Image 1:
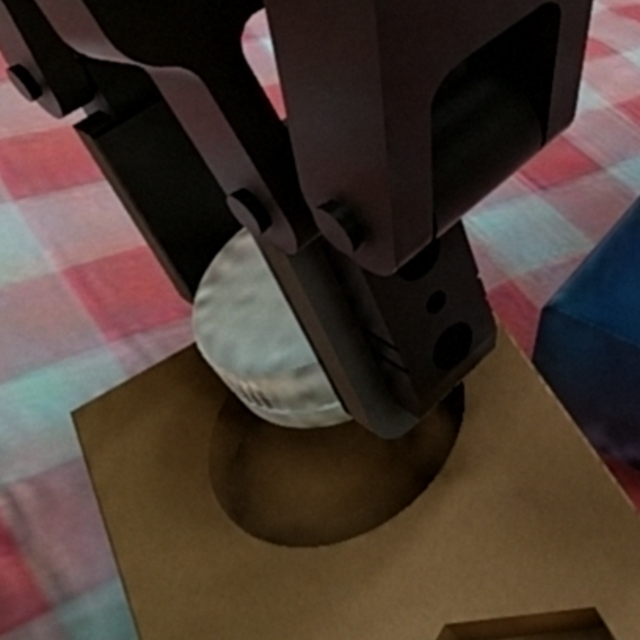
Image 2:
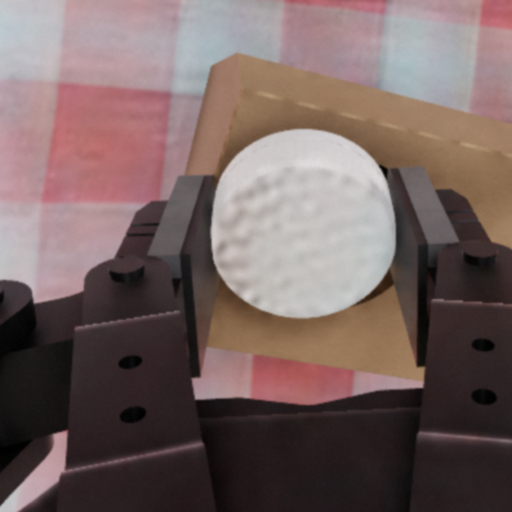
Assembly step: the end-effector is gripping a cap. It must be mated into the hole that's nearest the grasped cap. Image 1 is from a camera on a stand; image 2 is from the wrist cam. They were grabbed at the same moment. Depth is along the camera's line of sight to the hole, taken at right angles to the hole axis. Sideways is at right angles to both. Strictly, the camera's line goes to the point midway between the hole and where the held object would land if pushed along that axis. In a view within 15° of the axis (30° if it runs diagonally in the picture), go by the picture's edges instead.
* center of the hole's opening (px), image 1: (336, 419)
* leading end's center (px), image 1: (345, 324)
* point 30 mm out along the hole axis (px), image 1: (250, 303)
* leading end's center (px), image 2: (302, 208)
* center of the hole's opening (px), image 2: (334, 237)
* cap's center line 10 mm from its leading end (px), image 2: (303, 235)
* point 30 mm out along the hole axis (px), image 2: (359, 325)
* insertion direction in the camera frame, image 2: [-0.15, -0.40, 0.90]
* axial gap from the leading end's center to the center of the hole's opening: 5.3 mm
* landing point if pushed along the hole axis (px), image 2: (299, 195)
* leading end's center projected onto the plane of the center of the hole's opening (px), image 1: (357, 343)

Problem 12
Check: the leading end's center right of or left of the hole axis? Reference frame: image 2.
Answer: left

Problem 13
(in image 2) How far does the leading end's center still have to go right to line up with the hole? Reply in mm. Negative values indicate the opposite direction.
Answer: 4.9

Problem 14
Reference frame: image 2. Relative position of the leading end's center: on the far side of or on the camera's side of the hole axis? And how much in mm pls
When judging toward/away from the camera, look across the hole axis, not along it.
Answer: 12.0 mm to the camera's side

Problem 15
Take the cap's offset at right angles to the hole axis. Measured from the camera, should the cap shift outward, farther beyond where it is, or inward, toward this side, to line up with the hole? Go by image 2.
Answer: Outward

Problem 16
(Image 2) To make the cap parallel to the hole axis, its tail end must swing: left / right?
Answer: right

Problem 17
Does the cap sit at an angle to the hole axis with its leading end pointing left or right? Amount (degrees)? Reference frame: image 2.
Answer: 5 degrees right

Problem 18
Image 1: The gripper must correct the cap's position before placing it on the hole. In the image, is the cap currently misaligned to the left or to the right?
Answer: To the right
